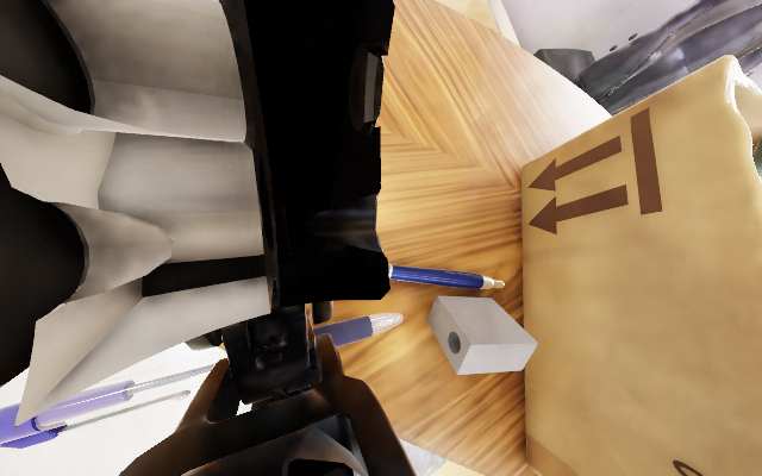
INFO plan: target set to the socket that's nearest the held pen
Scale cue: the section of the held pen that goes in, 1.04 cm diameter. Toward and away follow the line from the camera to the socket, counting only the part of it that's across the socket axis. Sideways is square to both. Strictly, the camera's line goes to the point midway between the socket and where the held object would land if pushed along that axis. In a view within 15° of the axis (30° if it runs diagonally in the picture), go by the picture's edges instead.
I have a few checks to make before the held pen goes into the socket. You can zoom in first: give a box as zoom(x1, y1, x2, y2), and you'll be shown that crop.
zoom(290, 210, 500, 420)
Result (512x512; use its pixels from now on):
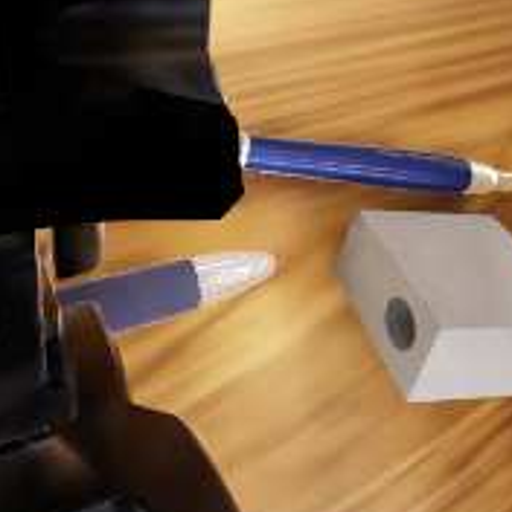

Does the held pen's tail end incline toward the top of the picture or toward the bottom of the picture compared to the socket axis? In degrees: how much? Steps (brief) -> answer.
Leading end at [270, 262]
30 mm back along its center line: [129, 299]
If it were straight, that would be at [126, 260]
The difference has a component of 39.4 px toward the bottom of the picture
At about 5.61 px/mm, that's 39.4 / 5.61 = 7.0 mm
Its tail end leans asin(7.0 / 30) = 13° that way, so its leading end points toward the top of the picture
So: down, 13°

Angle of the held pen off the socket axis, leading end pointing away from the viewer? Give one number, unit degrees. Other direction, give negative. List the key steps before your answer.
If it were straight, the held pen would be seen about 67° from end-on
It's seen about 66° from end-on
Its tail end leans 67 - 66 = 1° toward the viewer, so its leading end points away from the viewer
So: 1

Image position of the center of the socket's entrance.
[399, 323]

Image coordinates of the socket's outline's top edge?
[396, 296]

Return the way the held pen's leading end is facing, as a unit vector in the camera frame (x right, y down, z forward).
[0.92, -0.10, 0.38]

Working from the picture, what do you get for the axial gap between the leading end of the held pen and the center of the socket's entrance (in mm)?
31.5 mm

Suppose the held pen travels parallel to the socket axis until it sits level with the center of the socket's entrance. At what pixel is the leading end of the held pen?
[400, 264]
